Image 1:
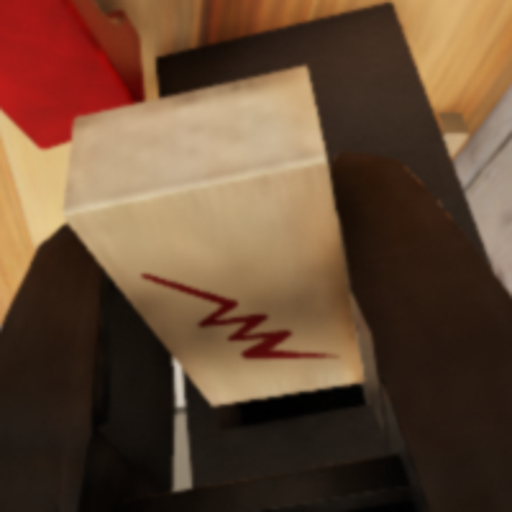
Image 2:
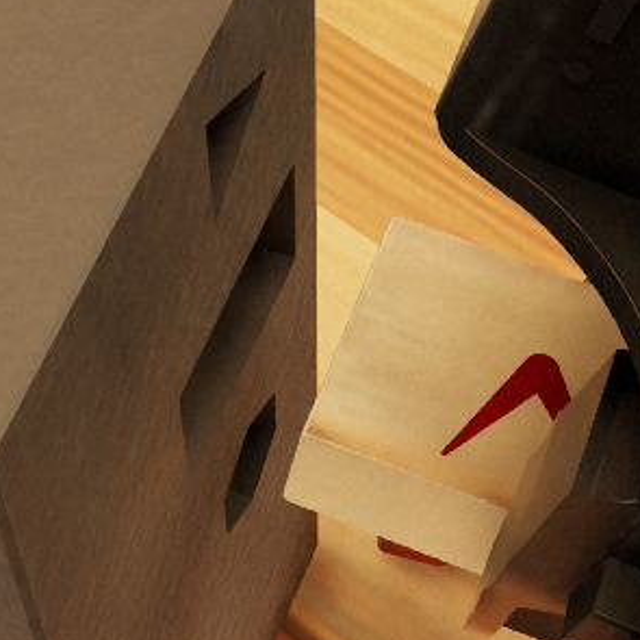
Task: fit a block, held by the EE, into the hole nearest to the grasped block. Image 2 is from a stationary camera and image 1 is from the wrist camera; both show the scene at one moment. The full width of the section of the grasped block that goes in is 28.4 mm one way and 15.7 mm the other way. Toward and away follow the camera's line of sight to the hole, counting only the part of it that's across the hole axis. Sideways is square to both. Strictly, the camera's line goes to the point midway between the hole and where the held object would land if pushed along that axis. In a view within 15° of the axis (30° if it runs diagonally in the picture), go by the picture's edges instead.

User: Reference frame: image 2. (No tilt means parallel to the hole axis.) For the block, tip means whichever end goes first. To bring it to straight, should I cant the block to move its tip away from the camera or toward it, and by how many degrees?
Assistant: Tip away from the camera, 7°

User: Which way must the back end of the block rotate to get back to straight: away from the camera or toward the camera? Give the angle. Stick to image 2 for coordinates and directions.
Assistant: Toward the camera, 7°

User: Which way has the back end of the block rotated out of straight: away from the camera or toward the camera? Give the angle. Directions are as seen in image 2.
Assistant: Away from the camera, 7°

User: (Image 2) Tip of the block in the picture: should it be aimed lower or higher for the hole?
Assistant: lower

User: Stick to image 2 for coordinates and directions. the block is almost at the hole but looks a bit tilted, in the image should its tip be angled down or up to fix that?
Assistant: its tip should be angled down.

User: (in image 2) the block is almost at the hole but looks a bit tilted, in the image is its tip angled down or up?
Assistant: its tip is angled up.
